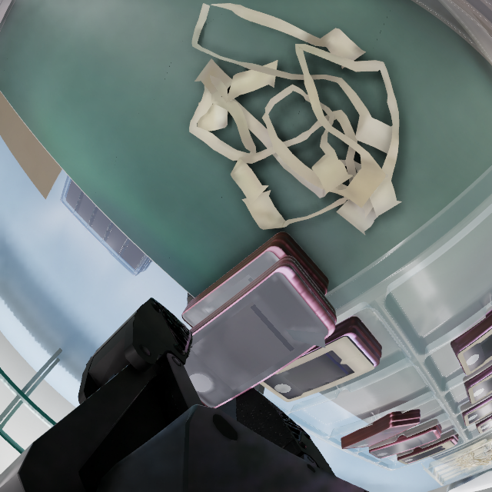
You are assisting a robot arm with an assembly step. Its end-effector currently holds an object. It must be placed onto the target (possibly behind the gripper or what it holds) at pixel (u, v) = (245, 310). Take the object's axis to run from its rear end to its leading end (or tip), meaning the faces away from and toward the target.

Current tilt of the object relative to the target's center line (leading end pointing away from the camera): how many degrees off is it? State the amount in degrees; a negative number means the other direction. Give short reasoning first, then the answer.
If it were straight, the object would be seen about 47° from end-on
It's seen about 27° from end-on
Its rear end leans 47 - 27 = 20° nearer to the camera, so its leading end points further from the camera
Answer: 20
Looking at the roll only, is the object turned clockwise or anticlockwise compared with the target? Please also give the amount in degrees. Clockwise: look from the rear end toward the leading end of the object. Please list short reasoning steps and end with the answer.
Across its leading end, its midline runs from [189, 373] to [315, 283]
Matched to the target, that would run from [190, 374] to [314, 282]
So it's rolled about 1° clockwise
Answer: clockwise, 1°
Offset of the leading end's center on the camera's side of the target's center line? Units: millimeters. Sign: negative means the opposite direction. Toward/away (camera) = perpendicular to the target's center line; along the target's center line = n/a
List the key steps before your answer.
Leading end at [247, 335], target at [245, 310]
Gap along the axis ≈ 20.8 mm
Pushed straight on, it lands at [254, 314]
Its miss has a component of 0.9 px further from the camera
Scale that way ≈ 1.05 px/mm
Offset = 0.9 / 1.05 = 0.9 mm
Answer: -0.9
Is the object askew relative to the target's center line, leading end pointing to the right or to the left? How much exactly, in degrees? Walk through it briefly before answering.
Leading end at [247, 335]
10 mm back along its center line: [247, 342]
If it were straight, that would be at [244, 346]
The difference has a component of 1.3 px to the right
At about 1.65 px/mm, that's 1.3 / 1.65 = 0.8 mm
Its rear end leans asin(0.8 / 10) = 5° that way, so its leading end points to the left
Answer: left, 5°
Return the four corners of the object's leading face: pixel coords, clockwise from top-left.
[164, 348], [289, 251], [338, 313], [214, 396]
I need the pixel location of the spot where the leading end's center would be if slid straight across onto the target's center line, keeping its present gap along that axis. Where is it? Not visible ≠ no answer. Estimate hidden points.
[237, 330]
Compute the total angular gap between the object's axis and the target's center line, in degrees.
21°
